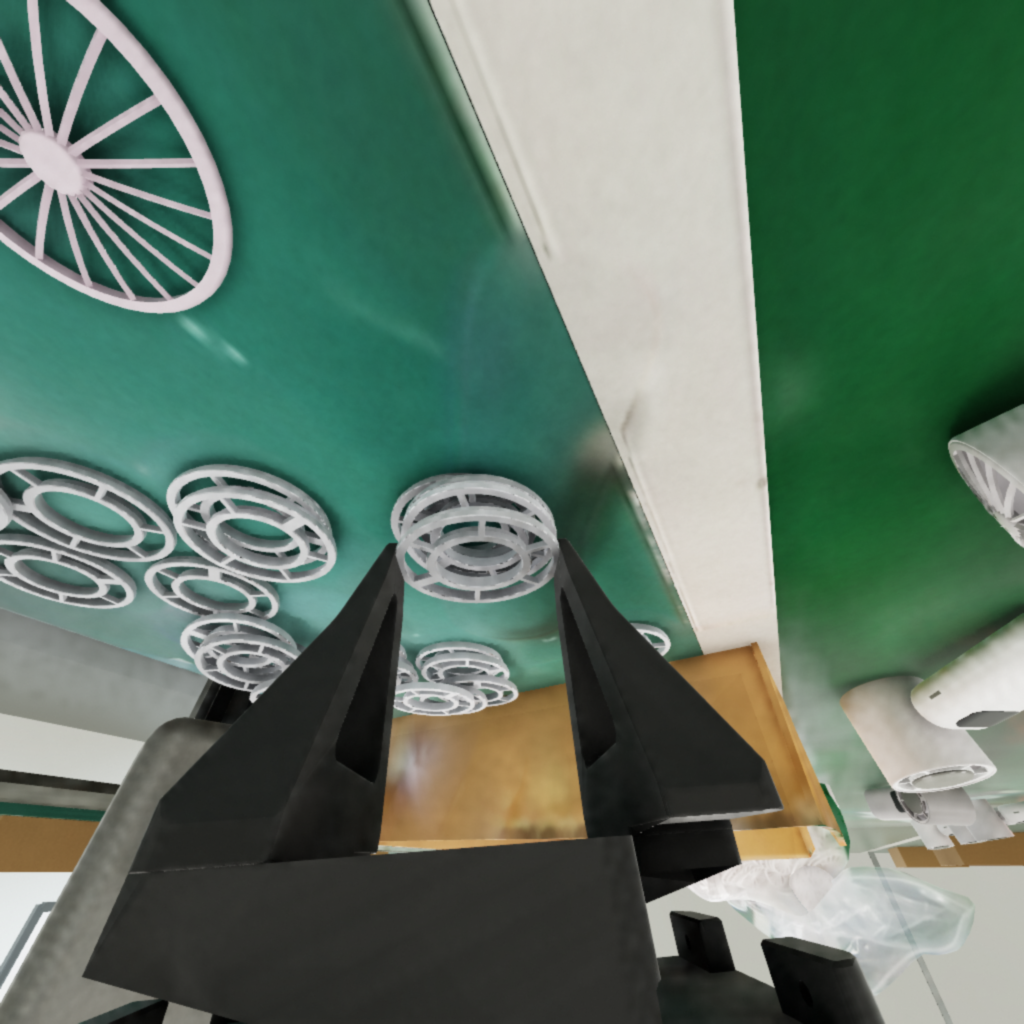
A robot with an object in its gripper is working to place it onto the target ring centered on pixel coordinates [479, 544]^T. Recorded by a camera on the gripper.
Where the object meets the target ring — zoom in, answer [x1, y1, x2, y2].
[330, 360, 660, 690]
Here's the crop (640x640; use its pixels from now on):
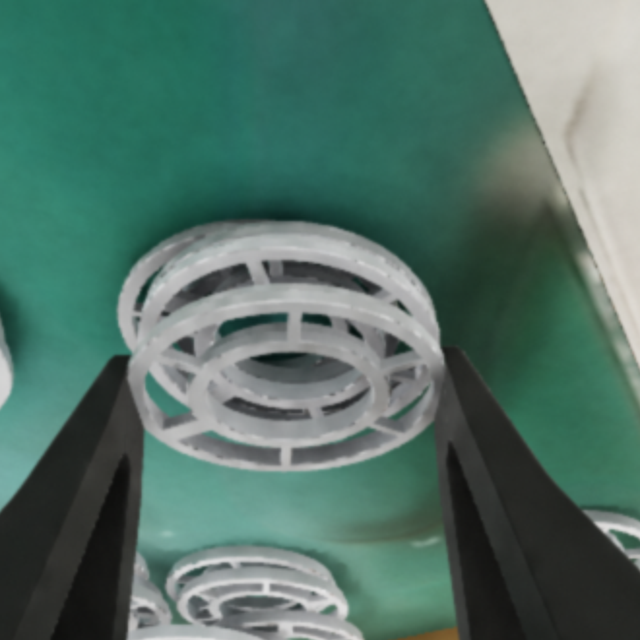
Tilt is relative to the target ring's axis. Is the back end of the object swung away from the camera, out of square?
Yes
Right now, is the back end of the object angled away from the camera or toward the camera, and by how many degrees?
Away from the camera, 3 degrees
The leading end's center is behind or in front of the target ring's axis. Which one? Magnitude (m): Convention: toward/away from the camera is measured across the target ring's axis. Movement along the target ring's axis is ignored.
in front, 0.0023 m
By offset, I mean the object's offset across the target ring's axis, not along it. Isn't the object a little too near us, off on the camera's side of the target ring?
Yes
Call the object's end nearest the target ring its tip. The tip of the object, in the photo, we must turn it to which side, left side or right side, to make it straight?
right
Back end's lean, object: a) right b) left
a
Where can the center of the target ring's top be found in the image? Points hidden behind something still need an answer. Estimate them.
(290, 357)
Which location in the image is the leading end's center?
(289, 377)
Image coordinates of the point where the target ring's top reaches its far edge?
(284, 437)
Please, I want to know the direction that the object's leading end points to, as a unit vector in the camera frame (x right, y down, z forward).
[-0.05, -0.78, 0.62]
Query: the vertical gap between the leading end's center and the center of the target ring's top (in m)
0.0060 m
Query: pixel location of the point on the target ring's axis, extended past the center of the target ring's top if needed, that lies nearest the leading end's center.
(288, 385)
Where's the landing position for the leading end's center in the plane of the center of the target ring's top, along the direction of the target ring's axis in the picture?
(291, 349)
